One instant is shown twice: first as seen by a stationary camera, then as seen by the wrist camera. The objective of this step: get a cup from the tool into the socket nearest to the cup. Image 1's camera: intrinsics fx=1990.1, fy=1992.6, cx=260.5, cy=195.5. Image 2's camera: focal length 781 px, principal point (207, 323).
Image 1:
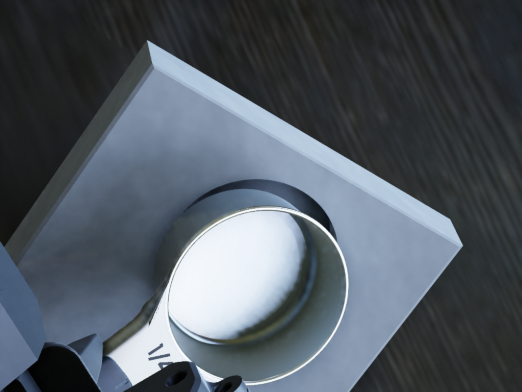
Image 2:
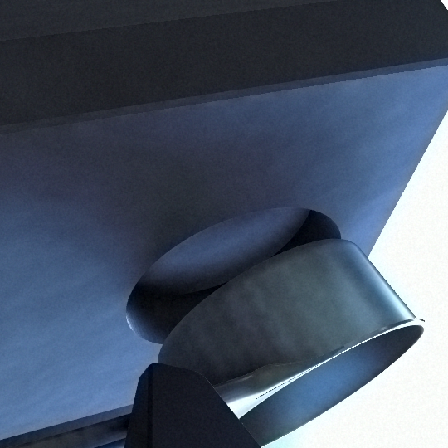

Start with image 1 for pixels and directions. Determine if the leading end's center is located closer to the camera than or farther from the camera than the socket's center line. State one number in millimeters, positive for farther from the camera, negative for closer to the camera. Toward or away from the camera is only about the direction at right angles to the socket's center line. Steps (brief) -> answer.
Image 1: leading end at (234, 267), socket at (251, 258)
Image 2: leading end at (256, 306), socket at (235, 283)
Let g be the gap along the axis, d the offset away from image 1's camera, and s the offset to the right in image 1
s ≈ -6.0 mm
In image 1 it looks 1.2 mm out along the axis: 0.48 g + 0.88 d + 0.01 s = 1.2
In image 2 it looks 7.1 mm out along the axis: 0.88 g + 0.2 d + 0.43 s = 7.1
Solving: g = 12.2 mm, d = -5.2 mm
=> -5.2
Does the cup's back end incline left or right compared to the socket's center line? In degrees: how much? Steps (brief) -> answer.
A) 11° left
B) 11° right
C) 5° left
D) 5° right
Leading end at (234, 267)
20 mm back along its center line: (252, 291)
If it were straight, that would be at (242, 297)
The difference has a component of 11.8 px right
At about 3.22 px/mm, that's 11.8 / 3.22 = 3.7 mm
Its back end leans asin(3.7 / 20) = 11° that way, so its leading end points left
=> B
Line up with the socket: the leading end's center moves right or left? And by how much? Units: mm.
Right, 6.0 mm
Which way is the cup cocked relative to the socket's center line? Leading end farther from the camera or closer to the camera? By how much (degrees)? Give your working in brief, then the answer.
Leading end at (234, 267)
20 mm back along its center line: (252, 291)
If it were straight, that would be at (242, 297)
The difference has a component of 2.8 px closer to the camera
At about 2.8 px/mm, that's 2.8 / 2.8 = 1.0 mm
Its back end leans asin(1.0 / 20) = 3° that way, so its leading end points farther from the camera
=> Farther, 3°
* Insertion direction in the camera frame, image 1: [-0.13, -0.43, 0.89]
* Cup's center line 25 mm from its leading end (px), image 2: (312, 396)
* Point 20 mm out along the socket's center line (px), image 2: (265, 350)
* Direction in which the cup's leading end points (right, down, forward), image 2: [-0.48, -0.82, 0.31]
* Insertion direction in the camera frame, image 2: [-0.34, -0.83, 0.44]
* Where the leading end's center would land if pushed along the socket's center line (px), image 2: (237, 266)
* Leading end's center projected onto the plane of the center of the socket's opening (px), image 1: (229, 250)
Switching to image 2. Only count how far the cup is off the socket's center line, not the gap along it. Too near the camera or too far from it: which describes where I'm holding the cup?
Too near the camera.
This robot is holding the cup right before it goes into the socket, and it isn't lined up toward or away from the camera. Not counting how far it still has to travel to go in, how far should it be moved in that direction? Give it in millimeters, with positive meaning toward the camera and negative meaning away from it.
-7.6 mm
